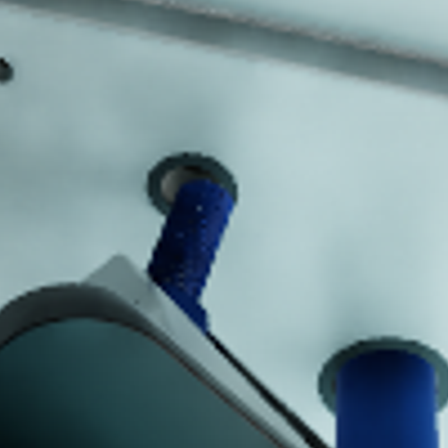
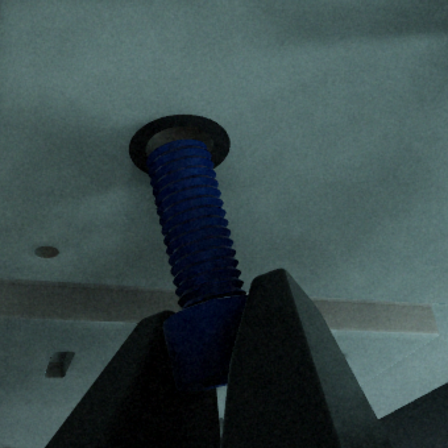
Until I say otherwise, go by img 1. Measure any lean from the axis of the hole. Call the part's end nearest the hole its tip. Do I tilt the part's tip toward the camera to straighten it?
No.

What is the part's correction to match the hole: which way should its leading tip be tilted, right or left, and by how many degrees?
Left, 9 degrees

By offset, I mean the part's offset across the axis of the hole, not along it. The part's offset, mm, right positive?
2.1 mm

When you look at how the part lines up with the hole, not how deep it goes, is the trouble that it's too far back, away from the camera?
No
